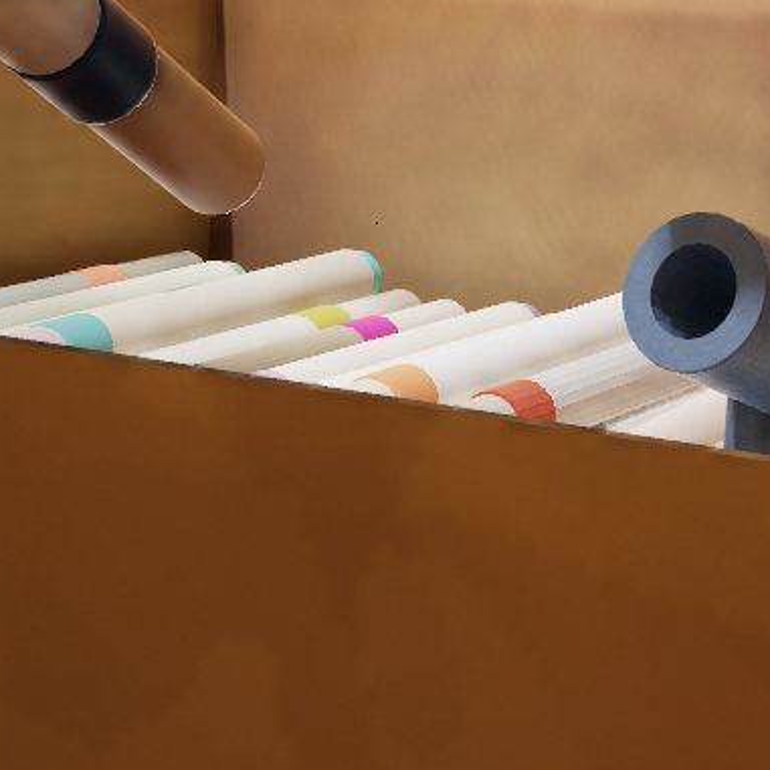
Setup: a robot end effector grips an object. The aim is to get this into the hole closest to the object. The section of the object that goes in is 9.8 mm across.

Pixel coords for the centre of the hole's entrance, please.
(693, 291)
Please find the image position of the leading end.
(224, 172)
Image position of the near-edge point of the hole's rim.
(732, 308)
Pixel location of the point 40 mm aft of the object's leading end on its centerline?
(38, 13)
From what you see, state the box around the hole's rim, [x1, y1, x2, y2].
[650, 243, 736, 339]
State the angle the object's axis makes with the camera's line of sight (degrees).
33°
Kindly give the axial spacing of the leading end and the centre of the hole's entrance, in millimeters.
87.1 mm
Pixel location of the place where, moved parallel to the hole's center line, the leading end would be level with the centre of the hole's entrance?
(648, 354)
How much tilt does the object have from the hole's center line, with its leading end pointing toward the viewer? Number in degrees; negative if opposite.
-6
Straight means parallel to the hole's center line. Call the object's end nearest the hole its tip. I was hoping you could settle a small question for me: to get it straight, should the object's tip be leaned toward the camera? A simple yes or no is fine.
Yes
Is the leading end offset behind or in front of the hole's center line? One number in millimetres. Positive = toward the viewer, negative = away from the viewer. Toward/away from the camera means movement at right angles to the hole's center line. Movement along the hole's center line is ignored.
-2.1
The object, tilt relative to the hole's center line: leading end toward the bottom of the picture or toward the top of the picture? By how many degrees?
Down, 9°
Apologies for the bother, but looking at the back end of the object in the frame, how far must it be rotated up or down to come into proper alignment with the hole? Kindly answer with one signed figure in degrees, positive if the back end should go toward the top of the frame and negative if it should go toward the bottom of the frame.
-9°
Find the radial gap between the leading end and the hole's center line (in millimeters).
9.2 mm
